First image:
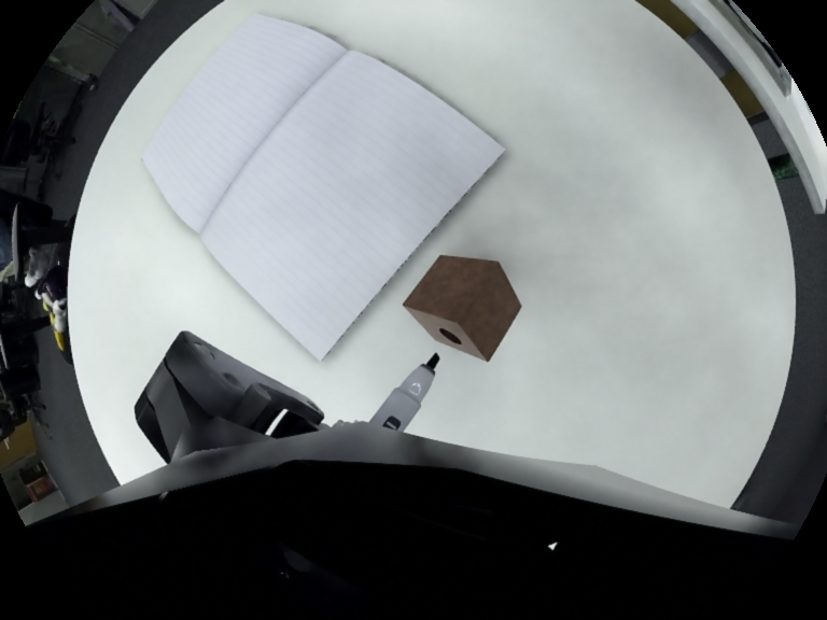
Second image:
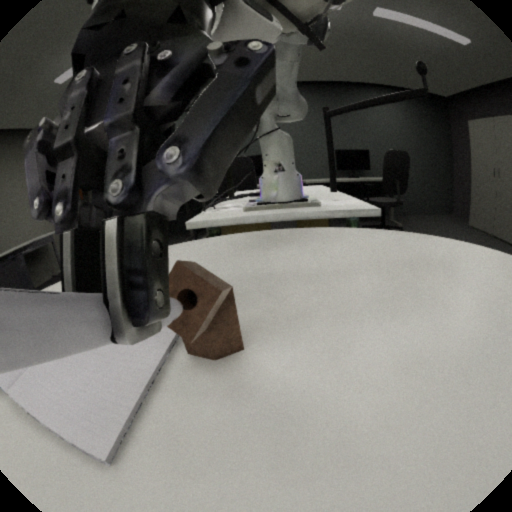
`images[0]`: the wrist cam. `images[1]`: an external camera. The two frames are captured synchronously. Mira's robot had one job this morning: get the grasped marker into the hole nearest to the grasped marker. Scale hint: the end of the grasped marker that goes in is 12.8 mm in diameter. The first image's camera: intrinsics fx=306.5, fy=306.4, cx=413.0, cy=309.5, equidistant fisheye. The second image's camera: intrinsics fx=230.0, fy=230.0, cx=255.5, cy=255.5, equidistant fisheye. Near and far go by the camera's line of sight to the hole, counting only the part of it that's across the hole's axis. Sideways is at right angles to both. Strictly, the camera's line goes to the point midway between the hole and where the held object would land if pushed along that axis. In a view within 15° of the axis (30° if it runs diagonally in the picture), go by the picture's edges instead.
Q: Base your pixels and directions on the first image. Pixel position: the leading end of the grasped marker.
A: (438, 355)

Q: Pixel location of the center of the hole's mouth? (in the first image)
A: (450, 336)

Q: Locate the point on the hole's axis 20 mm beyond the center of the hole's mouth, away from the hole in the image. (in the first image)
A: (428, 368)

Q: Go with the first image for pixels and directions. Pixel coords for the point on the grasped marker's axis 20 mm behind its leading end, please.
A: (416, 386)

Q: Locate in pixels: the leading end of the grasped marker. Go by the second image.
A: (182, 306)

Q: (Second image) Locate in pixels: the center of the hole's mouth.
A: (187, 299)

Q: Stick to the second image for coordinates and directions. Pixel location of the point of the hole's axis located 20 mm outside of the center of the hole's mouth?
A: (174, 304)

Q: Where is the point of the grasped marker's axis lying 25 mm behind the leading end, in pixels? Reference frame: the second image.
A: (162, 310)

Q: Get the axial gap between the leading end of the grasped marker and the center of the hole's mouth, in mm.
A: 11

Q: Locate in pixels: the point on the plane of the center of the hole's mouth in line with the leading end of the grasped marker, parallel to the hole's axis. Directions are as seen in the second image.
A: (188, 304)

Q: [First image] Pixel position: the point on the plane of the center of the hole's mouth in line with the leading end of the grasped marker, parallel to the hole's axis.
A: (450, 338)

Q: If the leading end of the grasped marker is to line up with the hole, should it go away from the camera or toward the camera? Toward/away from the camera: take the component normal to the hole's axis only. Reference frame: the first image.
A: toward

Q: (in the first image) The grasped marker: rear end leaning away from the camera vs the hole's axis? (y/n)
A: no

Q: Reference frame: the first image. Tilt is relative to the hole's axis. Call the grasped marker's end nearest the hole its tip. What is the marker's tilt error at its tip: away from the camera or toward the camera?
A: The tip is off by 5° away from the camera.
